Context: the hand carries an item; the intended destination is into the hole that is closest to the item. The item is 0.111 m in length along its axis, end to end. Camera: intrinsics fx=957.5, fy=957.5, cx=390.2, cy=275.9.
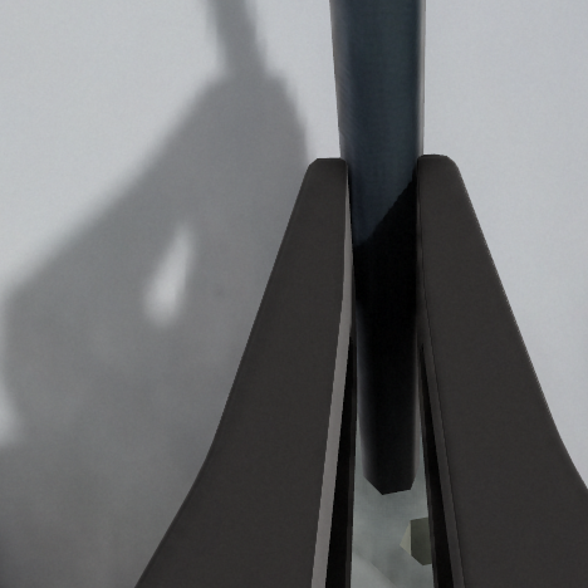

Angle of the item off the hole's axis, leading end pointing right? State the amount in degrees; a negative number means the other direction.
-1

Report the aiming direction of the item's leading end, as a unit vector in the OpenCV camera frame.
[0.02, 0.67, 0.74]

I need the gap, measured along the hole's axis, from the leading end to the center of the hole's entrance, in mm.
6 mm

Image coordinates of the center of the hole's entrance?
(432, 539)

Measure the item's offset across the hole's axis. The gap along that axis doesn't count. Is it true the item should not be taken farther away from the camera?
Yes

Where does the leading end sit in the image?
(391, 471)

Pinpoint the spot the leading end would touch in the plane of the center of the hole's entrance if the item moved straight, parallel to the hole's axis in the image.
(392, 503)

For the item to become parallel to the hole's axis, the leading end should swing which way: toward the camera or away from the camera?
Toward

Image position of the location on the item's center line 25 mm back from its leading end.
(388, 355)
